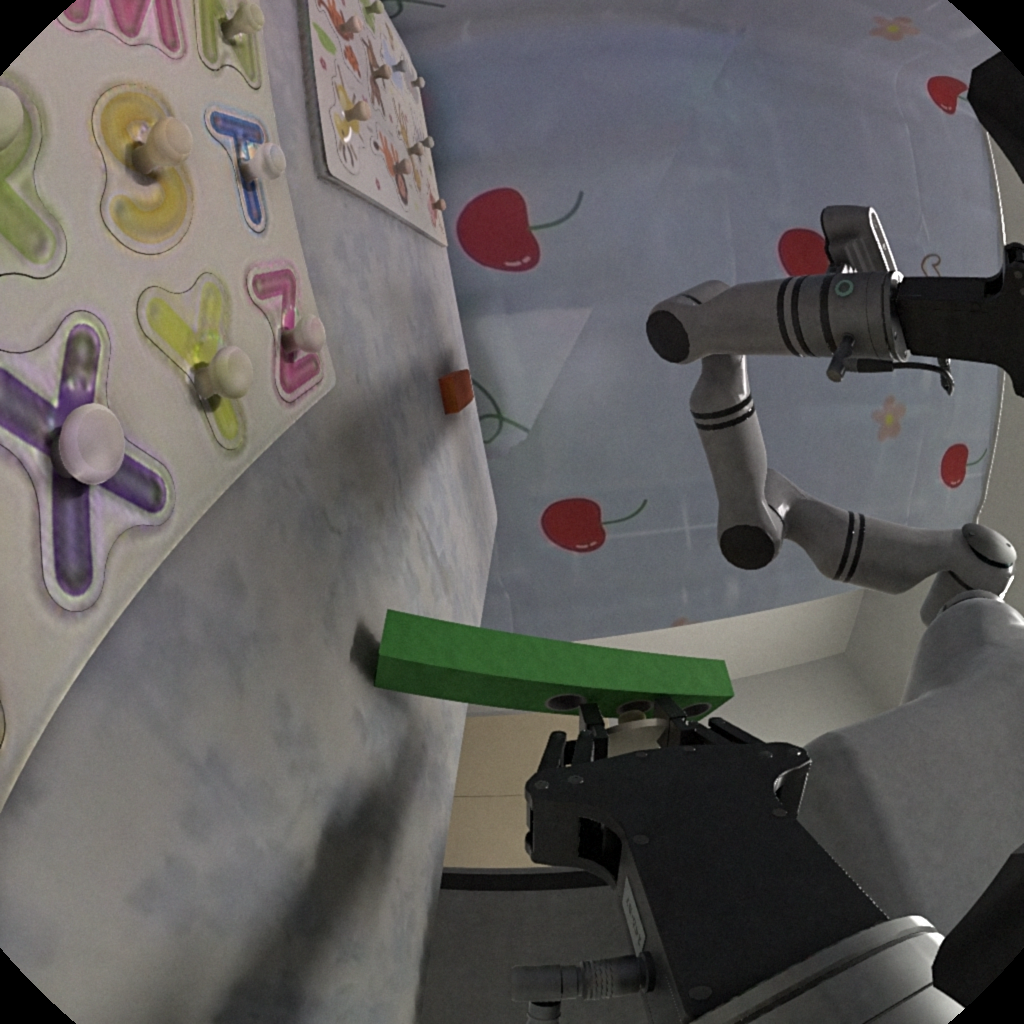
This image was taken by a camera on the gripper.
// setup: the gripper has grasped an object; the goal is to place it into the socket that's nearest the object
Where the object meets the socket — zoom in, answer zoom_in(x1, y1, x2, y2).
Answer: zoom_in(580, 680, 680, 780)
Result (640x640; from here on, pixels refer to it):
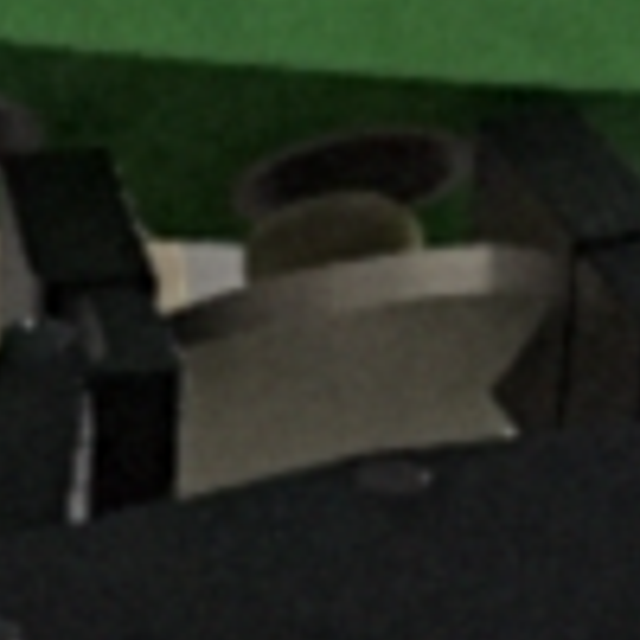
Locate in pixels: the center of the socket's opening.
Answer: (352, 180)
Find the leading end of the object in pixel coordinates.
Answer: (324, 209)
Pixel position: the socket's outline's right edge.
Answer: (458, 159)
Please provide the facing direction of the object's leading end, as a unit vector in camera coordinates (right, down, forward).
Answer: [-0.01, -0.67, 0.74]
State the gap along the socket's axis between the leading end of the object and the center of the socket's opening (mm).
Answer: 2.6 mm
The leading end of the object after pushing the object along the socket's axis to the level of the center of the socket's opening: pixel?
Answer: (319, 175)
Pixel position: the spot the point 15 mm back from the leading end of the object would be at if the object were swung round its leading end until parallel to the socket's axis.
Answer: (354, 408)
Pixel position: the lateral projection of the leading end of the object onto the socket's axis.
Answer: (357, 213)
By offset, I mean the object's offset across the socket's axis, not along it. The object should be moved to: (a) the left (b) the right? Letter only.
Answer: b
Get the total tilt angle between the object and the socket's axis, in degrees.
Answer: 0°
